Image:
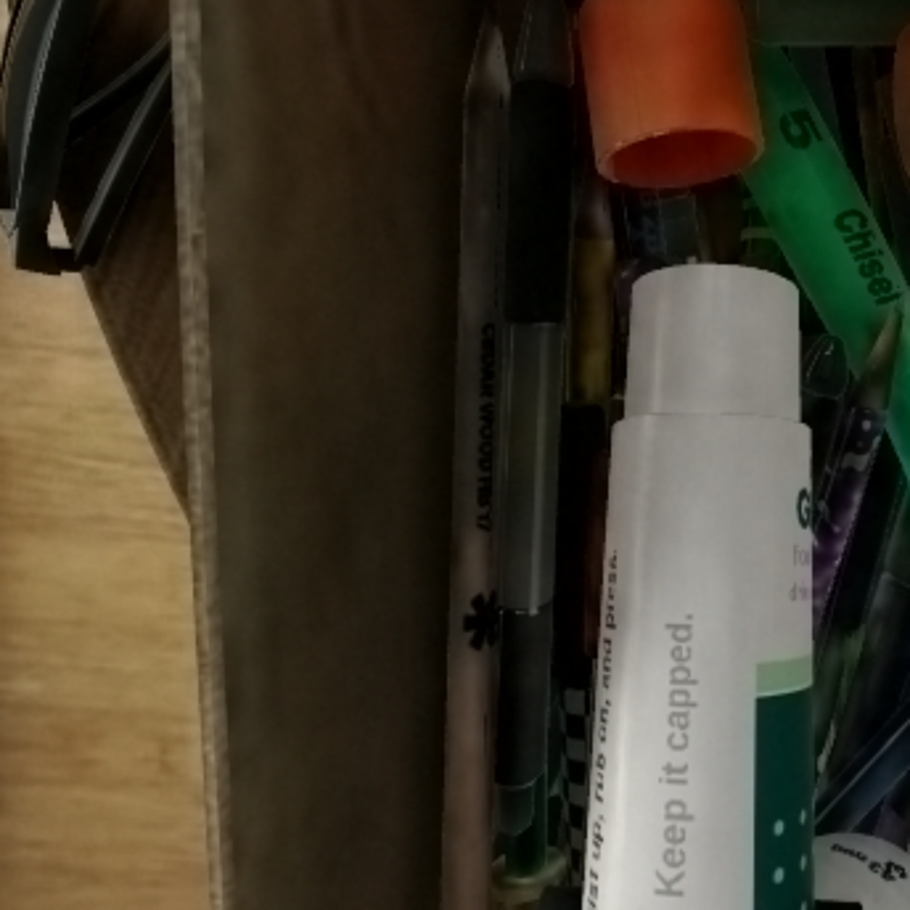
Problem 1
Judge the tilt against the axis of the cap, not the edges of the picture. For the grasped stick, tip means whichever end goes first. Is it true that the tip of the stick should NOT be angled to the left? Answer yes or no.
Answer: no
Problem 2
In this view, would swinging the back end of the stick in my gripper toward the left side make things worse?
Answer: Yes
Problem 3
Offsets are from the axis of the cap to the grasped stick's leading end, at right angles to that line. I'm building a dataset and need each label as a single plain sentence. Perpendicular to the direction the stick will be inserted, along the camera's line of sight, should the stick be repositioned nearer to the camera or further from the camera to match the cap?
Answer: It should be repositioned further from the camera.
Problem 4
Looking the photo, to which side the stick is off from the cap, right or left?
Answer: Right
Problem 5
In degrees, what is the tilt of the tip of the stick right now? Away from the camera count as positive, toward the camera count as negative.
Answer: +9.4°
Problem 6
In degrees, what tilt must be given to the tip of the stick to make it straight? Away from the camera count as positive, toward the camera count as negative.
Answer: -9.4°
